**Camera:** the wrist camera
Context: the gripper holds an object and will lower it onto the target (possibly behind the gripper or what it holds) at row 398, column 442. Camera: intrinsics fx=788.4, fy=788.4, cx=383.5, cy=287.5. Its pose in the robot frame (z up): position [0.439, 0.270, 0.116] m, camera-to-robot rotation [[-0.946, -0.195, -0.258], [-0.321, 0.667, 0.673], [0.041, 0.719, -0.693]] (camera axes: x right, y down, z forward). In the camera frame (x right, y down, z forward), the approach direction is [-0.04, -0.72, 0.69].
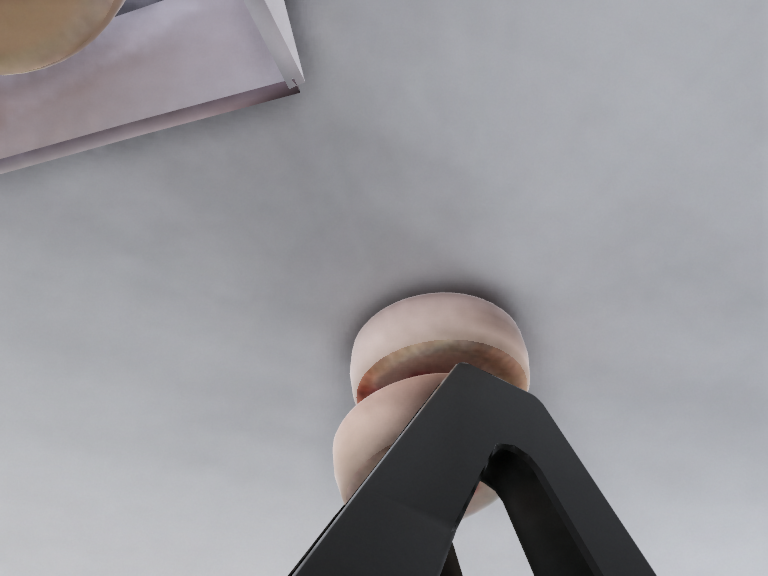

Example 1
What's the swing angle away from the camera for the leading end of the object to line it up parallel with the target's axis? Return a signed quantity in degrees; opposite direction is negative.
-1
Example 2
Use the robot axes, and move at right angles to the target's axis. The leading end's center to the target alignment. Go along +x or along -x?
-x
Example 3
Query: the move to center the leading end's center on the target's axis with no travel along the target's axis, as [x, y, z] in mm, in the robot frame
[-2.4, -3.7, 0.0]
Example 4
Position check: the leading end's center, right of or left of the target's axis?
Left
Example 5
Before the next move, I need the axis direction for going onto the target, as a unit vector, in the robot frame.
[0.00, 0.00, -1.00]
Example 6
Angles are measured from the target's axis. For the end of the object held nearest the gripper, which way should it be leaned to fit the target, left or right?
left
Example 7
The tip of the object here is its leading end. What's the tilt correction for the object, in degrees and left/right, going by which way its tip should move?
10° right
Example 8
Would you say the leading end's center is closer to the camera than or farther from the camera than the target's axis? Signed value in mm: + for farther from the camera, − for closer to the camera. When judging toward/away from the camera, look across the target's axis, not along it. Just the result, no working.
2.4
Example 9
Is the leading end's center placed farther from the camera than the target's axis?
Yes
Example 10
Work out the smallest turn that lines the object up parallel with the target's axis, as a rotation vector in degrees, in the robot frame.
[-5, 9, 0]
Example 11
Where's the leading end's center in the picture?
(419, 426)
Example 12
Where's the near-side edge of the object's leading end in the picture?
(412, 370)
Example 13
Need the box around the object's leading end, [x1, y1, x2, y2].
[331, 367, 504, 478]
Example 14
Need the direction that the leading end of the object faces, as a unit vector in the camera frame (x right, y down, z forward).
[-0.21, -0.68, 0.70]
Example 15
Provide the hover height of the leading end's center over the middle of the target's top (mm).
3.0 mm
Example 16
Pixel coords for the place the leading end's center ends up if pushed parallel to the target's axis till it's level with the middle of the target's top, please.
(417, 409)
